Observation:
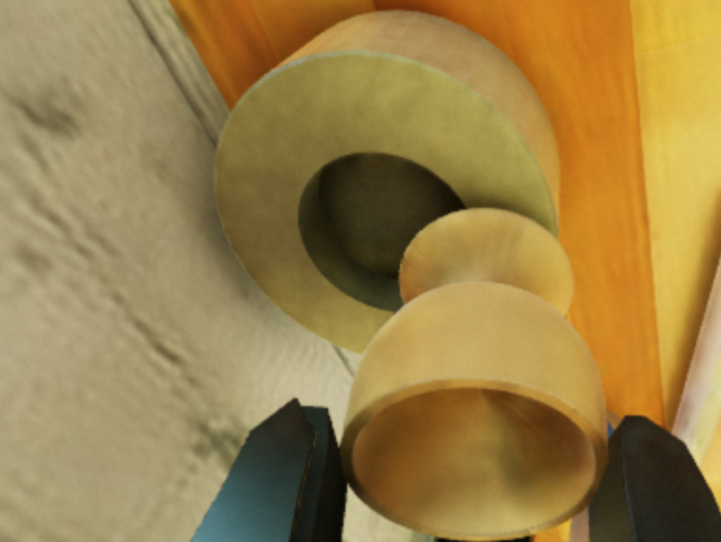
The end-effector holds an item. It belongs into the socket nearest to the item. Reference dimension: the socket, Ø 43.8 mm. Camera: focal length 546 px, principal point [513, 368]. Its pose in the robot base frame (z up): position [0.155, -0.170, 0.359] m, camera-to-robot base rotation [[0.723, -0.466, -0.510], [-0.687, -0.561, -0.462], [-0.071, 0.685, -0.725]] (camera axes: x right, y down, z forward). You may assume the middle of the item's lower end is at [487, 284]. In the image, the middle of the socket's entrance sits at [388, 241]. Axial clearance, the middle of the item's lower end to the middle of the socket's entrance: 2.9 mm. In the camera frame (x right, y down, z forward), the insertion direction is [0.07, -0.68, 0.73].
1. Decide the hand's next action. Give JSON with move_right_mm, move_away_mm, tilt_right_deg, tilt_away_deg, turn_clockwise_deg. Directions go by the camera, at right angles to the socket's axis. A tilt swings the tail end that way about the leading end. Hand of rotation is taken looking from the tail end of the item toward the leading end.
{"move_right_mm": -26.1, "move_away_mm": -0.6, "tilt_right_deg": -4, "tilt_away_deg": 2, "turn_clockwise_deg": 0}

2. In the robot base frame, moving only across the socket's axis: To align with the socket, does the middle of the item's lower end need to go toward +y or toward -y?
+y

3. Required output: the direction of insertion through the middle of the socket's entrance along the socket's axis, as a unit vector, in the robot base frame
[0.00, 0.00, -1.00]

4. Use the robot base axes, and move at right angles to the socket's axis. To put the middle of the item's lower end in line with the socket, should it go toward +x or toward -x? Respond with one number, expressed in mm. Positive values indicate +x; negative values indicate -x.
-11

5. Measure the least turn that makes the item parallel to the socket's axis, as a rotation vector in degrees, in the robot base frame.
[-3, -3, 0]

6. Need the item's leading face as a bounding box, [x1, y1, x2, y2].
[401, 205, 572, 348]

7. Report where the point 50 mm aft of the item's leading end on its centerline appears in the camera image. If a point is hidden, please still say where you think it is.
[477, 439]

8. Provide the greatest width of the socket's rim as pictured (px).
188 px

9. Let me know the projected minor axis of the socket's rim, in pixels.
149 px

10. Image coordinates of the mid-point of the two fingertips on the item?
[476, 442]

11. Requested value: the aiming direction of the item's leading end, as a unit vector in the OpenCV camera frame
[0.00, -0.68, 0.73]

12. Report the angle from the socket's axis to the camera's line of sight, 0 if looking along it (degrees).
34.4°

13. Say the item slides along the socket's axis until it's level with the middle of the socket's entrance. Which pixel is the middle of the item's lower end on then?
[488, 277]

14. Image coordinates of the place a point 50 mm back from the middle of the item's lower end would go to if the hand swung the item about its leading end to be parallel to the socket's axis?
[458, 439]

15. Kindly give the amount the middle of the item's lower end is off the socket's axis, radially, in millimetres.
26 mm

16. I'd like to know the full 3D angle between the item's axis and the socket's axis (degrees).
4.0°
